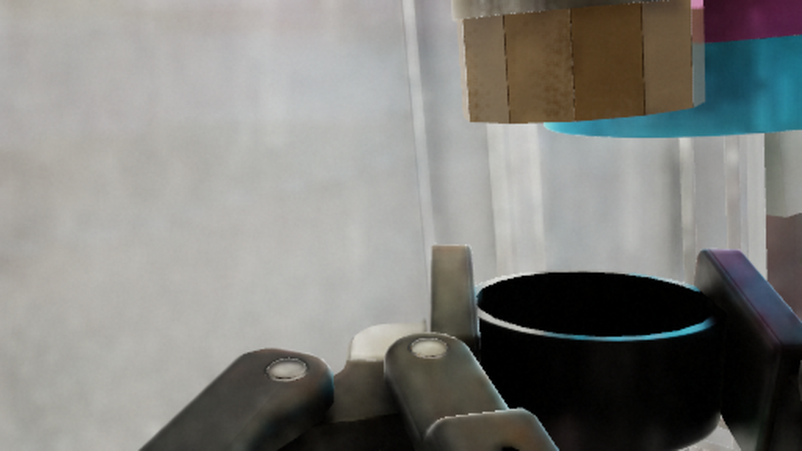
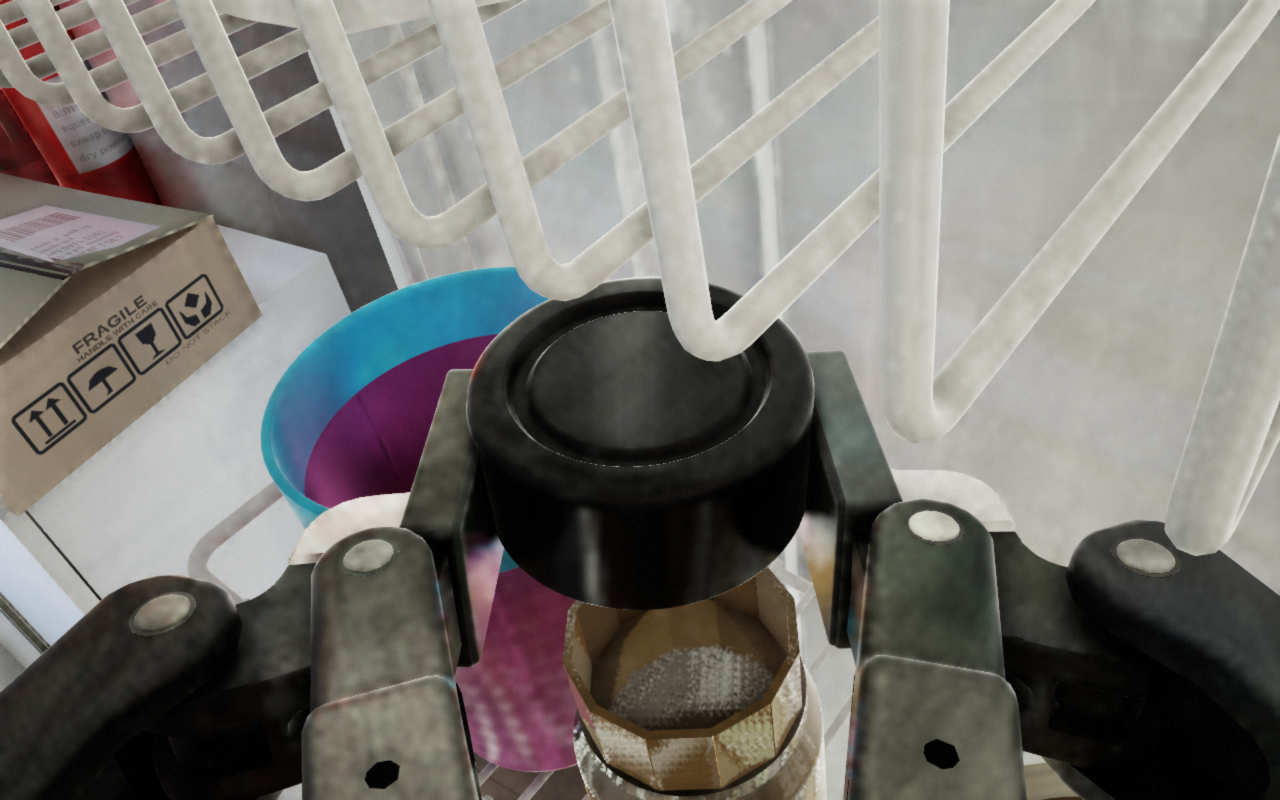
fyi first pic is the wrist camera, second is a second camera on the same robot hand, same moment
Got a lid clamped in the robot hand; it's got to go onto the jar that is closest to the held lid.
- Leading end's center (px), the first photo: (591, 300)
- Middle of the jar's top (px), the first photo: (582, 110)
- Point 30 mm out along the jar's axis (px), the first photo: (589, 290)
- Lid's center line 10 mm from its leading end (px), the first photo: (590, 356)
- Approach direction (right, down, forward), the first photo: [-0.08, -0.97, -0.21]
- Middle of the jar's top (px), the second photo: (678, 629)
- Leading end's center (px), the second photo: (648, 480)
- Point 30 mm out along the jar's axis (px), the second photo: (654, 501)
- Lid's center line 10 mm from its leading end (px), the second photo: (643, 428)
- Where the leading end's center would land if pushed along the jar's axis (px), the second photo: (674, 620)
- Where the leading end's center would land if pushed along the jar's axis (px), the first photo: (583, 109)
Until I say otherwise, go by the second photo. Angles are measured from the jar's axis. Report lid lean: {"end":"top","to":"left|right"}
{"end":"top","to":"right"}
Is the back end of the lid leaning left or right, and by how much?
Right, 4°
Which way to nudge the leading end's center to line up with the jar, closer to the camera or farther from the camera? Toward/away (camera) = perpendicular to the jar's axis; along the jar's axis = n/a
Closer
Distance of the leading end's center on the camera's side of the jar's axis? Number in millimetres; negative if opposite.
-1.8
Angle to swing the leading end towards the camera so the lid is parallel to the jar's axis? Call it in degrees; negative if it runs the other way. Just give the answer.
1
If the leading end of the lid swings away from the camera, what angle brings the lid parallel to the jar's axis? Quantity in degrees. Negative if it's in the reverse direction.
-1
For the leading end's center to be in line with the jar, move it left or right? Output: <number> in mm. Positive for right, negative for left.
0.3
